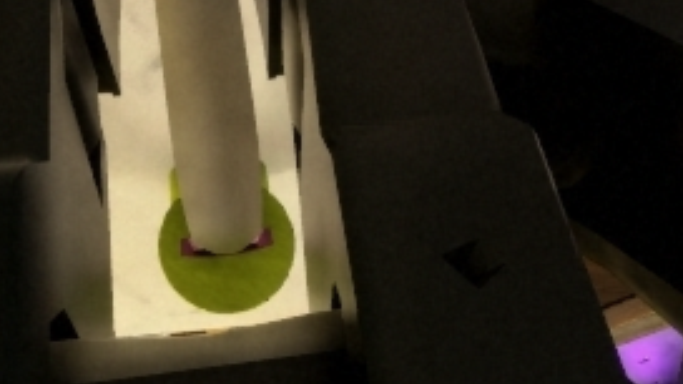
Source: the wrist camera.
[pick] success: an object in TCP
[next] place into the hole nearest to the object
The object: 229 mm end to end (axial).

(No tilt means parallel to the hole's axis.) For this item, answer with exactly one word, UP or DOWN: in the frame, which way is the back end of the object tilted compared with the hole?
UP
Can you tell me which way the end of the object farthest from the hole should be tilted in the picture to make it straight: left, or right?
Right
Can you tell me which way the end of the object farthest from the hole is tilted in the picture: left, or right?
Left
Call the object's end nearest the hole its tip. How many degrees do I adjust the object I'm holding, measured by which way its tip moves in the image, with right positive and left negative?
-4°
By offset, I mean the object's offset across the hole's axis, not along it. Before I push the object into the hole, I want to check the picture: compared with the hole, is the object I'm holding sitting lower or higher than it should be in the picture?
lower
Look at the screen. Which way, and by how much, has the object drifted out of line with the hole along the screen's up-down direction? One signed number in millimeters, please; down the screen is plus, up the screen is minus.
+1.6 mm
